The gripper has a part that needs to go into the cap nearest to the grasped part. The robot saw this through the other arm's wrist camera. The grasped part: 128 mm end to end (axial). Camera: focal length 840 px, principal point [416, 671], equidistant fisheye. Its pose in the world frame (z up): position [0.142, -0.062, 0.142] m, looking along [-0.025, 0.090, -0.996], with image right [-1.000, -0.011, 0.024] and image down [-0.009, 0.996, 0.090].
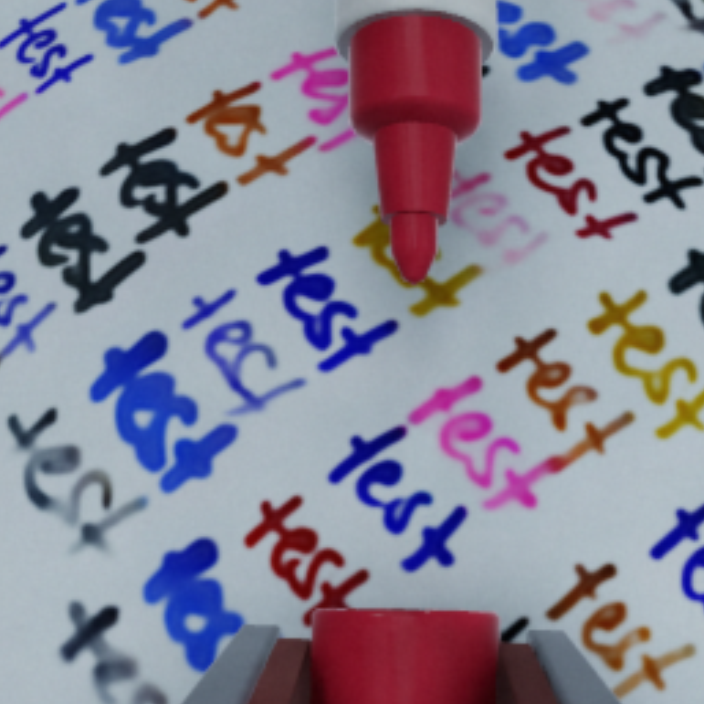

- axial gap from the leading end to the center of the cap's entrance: 31.2 mm
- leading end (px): [413, 285]
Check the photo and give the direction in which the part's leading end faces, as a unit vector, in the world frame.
[-0.01, 0.99, -0.13]
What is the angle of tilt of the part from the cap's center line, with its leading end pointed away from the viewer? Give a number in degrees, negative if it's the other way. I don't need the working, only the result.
8.0
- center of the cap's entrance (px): [405, 610]
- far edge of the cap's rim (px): [406, 609]
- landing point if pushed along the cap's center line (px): [407, 609]
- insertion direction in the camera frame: [-0.02, 1.00, 0.08]
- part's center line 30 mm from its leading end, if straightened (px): [419, 43]
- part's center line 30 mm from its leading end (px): [415, 22]
